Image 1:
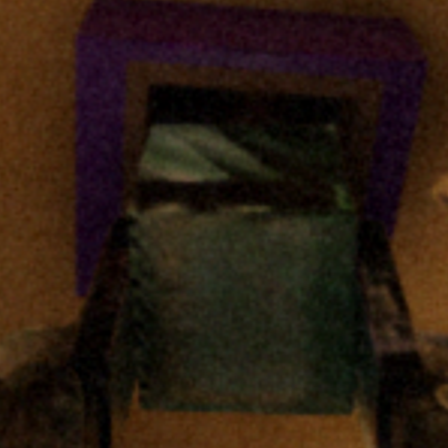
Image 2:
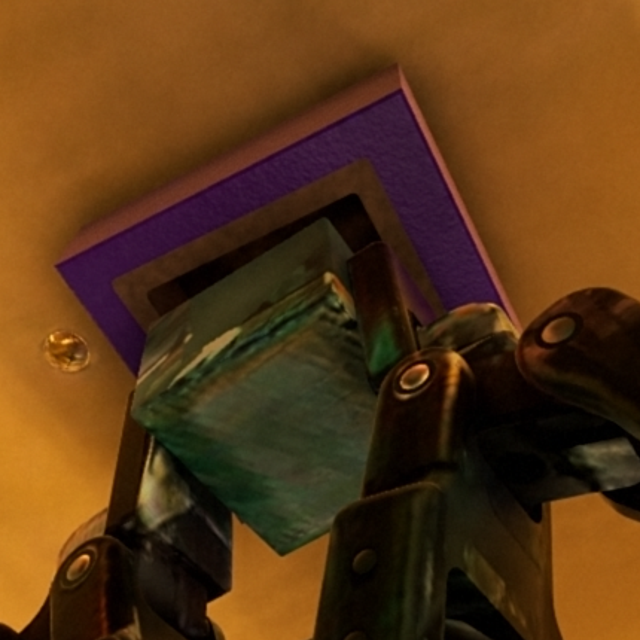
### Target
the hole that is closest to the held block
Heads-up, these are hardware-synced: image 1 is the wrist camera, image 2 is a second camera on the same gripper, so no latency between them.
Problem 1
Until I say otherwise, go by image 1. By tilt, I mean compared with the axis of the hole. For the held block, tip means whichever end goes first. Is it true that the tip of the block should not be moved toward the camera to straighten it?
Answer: No
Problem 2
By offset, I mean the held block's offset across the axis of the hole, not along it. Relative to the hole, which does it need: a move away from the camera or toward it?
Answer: toward
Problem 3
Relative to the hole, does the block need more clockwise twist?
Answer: Yes.
